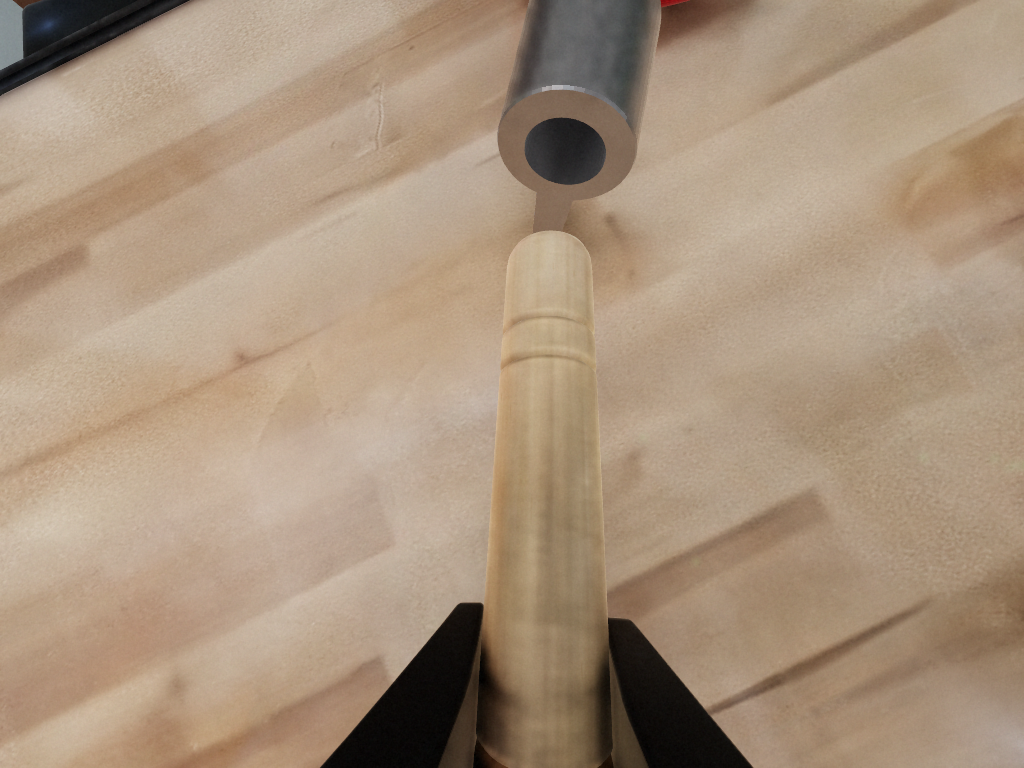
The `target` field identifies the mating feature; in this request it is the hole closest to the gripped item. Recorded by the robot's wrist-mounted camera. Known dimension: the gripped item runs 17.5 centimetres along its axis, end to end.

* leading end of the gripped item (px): [549, 252]
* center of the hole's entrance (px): [564, 154]
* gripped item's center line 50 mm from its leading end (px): [545, 516]
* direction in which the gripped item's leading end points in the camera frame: [0.05, -0.93, 0.36]
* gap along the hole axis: 24.0 mm
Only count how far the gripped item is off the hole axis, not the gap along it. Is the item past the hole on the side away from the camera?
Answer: No
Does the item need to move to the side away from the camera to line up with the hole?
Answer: Yes
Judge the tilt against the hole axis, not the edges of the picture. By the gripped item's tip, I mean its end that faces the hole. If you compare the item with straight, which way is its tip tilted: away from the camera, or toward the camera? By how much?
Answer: Away from the camera, 13 degrees
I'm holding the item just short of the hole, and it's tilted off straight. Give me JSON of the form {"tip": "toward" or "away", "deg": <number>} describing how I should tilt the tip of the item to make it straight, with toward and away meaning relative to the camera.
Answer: {"tip": "toward", "deg": 13}
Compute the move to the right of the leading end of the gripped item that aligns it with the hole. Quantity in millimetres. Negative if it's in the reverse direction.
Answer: -1.2
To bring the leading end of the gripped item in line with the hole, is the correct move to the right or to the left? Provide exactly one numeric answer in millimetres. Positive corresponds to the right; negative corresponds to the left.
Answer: -1.2
